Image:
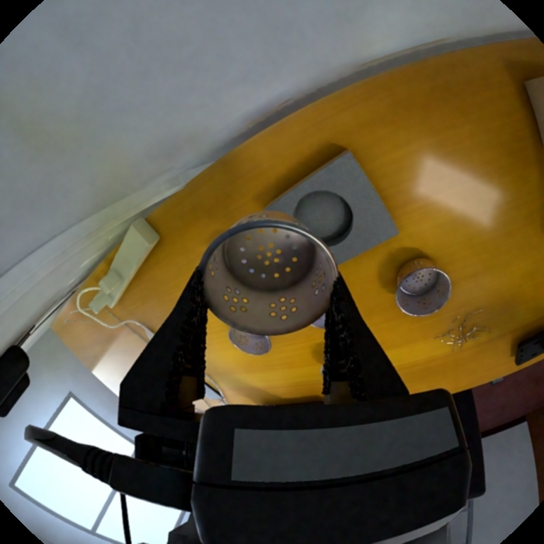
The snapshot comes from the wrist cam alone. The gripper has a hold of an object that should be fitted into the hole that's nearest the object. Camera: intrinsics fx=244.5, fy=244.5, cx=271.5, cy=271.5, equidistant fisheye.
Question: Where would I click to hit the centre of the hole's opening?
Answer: (322, 219)
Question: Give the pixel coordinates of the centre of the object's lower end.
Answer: (268, 253)
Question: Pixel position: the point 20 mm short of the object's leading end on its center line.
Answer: (268, 271)
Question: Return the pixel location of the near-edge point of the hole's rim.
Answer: (334, 192)
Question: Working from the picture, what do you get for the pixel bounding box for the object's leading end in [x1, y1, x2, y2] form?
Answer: [223, 209, 315, 290]
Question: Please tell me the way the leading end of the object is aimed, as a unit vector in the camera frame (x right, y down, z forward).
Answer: [0.00, -0.56, 0.83]
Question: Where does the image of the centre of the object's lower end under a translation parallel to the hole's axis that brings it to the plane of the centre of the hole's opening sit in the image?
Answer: (298, 203)
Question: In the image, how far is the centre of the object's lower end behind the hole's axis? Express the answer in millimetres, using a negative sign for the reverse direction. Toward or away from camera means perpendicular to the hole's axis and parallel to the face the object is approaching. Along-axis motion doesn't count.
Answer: -8
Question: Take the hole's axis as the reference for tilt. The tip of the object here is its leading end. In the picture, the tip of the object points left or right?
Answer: left
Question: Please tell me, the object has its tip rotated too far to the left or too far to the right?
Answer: Too far to the left.
